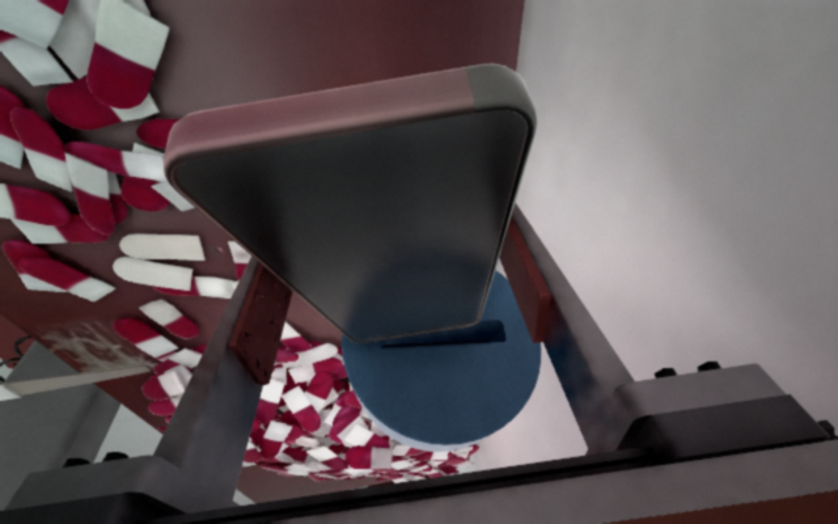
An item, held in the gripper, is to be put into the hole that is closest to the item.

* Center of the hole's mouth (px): [442, 333]
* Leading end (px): [415, 325]
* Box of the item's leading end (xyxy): [360, 307, 472, 343]
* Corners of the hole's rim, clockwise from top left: [377, 325], [502, 319], [507, 341], [377, 348]
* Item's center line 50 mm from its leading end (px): [407, 300]
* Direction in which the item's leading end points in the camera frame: [0.08, 0.42, 0.90]
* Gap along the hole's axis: 7 mm
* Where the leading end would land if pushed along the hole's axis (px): [415, 329]
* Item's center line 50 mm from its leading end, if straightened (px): [419, 287]

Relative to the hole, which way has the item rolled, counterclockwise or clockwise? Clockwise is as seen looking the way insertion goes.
Counterclockwise

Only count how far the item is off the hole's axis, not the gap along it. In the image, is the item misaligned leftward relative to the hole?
Yes

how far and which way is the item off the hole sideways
17 mm left

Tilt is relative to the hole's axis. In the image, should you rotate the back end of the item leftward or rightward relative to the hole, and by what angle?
Rightward, 6°

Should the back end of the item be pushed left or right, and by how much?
Right, 6°

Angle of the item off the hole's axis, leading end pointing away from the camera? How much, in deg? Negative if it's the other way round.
9
